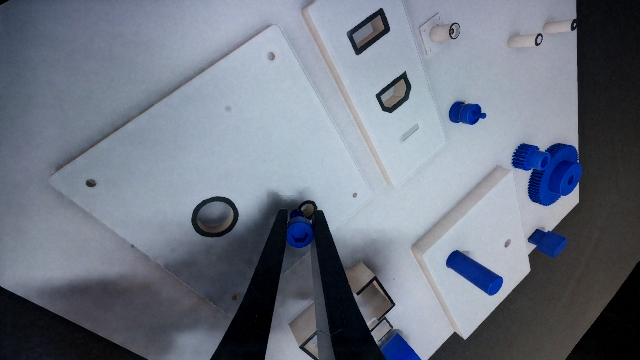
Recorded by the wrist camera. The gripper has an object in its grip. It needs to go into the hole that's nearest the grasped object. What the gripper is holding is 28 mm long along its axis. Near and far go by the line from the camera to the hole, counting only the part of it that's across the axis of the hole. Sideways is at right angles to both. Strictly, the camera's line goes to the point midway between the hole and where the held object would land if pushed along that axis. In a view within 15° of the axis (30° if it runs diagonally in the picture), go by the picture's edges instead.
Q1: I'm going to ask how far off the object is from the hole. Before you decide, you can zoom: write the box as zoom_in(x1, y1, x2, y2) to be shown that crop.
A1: zoom_in(250, 160, 350, 260)
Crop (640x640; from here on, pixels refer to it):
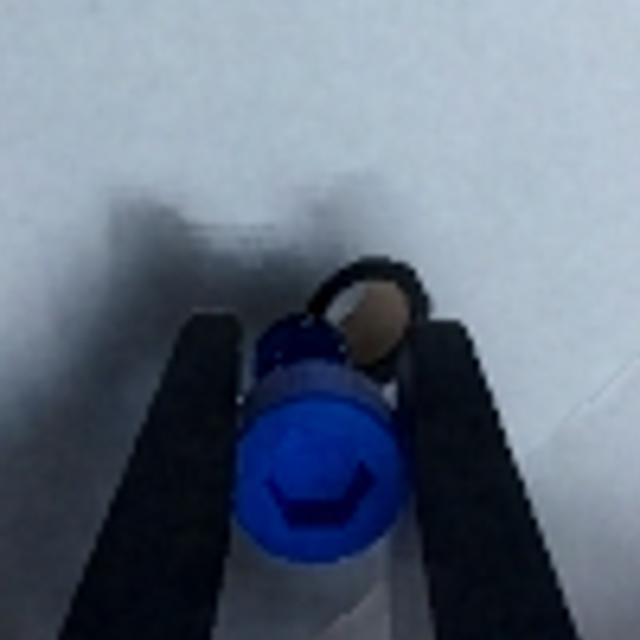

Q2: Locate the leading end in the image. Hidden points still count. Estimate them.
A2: x=300, y=358

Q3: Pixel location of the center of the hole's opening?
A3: x=367, y=325

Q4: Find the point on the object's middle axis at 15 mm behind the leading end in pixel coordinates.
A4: x=307, y=416

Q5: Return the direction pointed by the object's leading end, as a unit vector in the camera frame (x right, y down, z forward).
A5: [-0.11, -0.18, 0.98]

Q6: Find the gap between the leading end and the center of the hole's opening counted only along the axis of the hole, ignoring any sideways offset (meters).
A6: 0.0026

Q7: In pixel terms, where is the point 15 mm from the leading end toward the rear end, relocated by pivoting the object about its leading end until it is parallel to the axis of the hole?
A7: x=371, y=437

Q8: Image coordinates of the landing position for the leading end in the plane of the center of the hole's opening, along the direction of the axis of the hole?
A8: x=289, y=345

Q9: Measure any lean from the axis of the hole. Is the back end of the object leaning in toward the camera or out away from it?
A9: toward

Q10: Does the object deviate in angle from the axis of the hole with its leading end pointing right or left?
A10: right

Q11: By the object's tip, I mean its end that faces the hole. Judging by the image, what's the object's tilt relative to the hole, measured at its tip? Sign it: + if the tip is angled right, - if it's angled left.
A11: 9°
